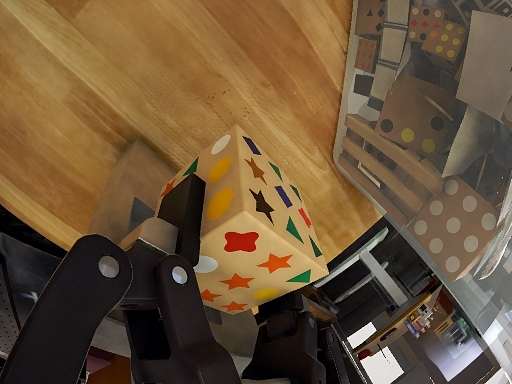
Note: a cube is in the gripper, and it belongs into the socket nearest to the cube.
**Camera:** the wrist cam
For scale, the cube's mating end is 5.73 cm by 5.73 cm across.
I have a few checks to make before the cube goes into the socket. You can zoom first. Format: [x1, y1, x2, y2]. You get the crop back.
[50, 134, 300, 384]
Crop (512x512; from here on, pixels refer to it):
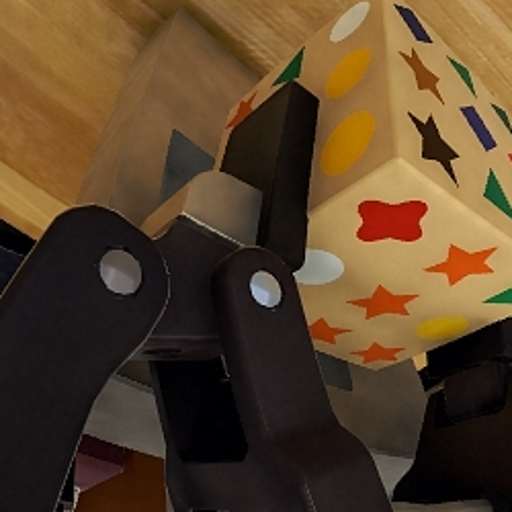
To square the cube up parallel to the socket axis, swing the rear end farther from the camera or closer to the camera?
Farther
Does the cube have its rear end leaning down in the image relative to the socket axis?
Yes
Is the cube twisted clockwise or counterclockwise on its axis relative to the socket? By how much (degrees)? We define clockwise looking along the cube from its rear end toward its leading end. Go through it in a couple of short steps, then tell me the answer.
Across its leading end, its midline runs from (204, 190) to (369, 282)
Matched to the socket, that would run from (204, 192) to (369, 281)
So it's rolled about 1° clockwise
Final answer: 1° clockwise
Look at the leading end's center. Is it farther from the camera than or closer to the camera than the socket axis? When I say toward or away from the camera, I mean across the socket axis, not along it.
Farther
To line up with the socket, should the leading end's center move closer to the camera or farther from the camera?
Closer
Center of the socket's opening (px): (254, 259)
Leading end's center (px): (294, 243)
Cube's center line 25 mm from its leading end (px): (364, 200)
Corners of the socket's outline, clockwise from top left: (173, 126), (317, 231), (355, 393), (144, 306)
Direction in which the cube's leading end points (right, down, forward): [-0.78, 0.53, 0.34]
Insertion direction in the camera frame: [-0.78, 0.62, 0.11]
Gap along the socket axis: 10.4 mm
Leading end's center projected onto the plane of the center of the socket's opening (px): (268, 263)
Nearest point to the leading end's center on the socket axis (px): (282, 238)
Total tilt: 14°
